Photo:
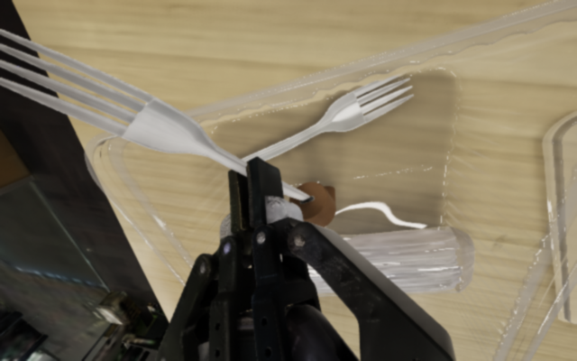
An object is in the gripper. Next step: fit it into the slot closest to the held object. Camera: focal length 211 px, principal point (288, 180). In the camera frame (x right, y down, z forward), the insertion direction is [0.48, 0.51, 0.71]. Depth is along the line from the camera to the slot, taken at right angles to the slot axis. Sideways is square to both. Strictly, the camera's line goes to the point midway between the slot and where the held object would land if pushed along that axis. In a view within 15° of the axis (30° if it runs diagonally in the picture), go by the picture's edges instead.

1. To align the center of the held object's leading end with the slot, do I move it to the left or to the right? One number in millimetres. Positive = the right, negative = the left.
-1

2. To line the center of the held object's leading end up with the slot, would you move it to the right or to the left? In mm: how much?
1 mm left
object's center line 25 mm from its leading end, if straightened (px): (292, 182)
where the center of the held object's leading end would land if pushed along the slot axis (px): (307, 199)
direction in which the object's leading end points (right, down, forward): [0.59, 0.31, 0.74]
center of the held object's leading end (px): (306, 198)
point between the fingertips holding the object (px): (254, 169)

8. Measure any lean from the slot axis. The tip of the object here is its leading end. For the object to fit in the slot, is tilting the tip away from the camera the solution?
No

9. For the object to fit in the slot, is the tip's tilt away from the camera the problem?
Yes
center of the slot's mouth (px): (306, 199)
